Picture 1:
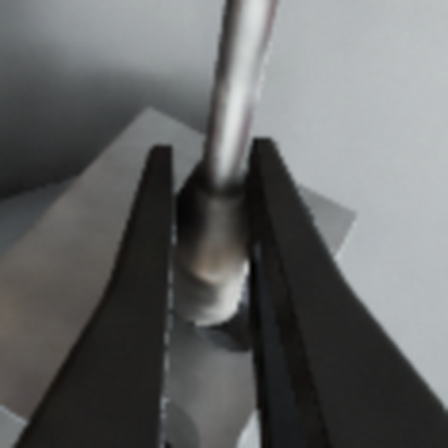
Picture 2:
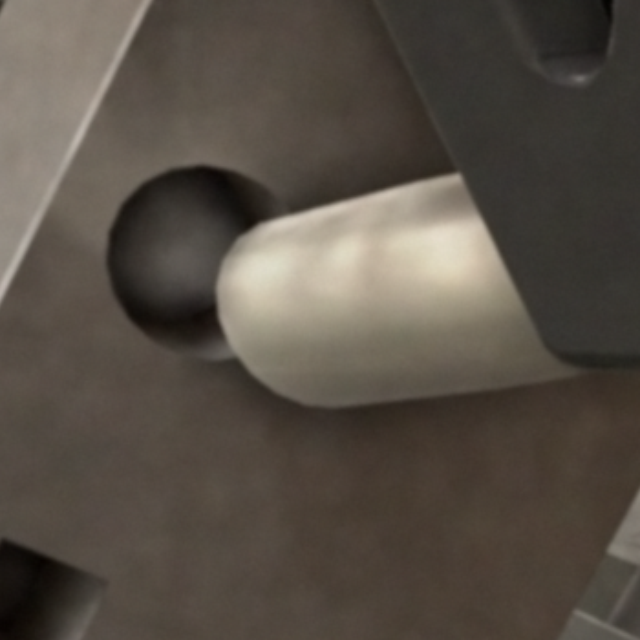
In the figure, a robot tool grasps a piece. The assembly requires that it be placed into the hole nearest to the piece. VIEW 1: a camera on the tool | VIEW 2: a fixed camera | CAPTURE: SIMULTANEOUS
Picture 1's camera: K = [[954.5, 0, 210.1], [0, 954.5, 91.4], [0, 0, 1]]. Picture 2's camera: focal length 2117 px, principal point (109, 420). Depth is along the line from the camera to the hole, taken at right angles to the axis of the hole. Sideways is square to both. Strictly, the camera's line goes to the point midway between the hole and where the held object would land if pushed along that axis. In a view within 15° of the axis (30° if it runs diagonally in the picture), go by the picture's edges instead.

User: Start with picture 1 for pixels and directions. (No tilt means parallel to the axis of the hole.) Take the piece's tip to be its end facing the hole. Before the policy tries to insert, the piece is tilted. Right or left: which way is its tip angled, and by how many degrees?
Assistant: Right, 3 degrees

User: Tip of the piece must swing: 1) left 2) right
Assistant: 1

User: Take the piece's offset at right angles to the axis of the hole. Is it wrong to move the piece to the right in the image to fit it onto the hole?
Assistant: No

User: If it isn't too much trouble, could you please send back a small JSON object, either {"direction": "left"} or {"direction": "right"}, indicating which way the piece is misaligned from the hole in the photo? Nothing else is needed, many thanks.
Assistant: {"direction": "left"}

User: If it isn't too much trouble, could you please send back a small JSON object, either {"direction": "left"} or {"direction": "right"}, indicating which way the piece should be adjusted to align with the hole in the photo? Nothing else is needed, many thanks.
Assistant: {"direction": "right"}

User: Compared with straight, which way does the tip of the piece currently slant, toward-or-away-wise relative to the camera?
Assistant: Away from the camera

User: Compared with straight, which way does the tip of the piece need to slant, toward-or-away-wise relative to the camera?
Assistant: Toward the camera

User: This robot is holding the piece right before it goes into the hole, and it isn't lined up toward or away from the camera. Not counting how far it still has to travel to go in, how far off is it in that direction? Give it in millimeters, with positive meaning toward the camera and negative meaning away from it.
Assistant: -1 mm

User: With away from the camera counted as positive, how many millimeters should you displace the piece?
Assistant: -1 mm
